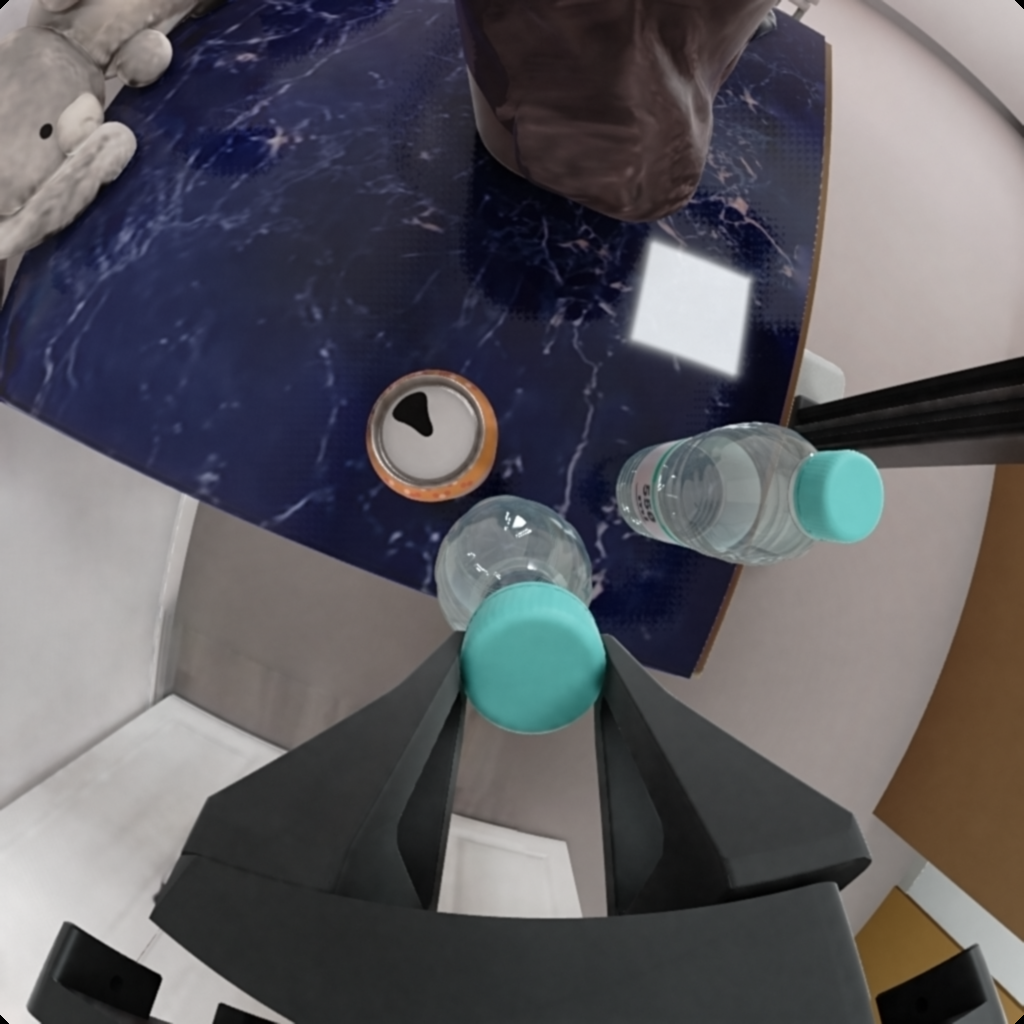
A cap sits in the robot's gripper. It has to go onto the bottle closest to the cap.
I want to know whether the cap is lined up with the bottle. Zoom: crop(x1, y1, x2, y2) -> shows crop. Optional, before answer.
crop(420, 490, 670, 740)
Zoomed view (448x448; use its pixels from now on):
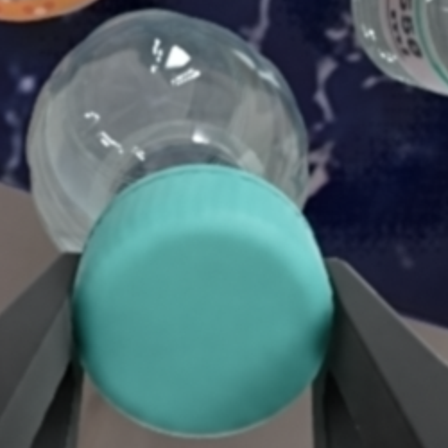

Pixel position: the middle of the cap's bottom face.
(200, 278)

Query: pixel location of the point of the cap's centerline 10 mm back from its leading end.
(201, 310)

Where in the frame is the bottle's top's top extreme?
(181, 119)

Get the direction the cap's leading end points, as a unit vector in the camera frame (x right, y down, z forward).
[0.02, -0.12, 0.99]

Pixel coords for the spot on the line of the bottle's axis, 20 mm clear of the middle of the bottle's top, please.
(189, 244)

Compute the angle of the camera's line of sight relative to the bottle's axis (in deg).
14 degrees

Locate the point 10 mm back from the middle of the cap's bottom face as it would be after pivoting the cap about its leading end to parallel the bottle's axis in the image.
(207, 304)

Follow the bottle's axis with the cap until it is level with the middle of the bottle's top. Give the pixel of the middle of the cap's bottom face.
(182, 213)

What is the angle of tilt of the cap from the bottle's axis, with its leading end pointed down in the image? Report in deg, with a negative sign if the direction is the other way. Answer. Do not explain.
-4

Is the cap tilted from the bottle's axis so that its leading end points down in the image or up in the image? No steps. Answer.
up

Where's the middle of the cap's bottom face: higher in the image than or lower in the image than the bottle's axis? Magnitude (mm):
0 mm

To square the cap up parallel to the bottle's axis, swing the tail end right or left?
right
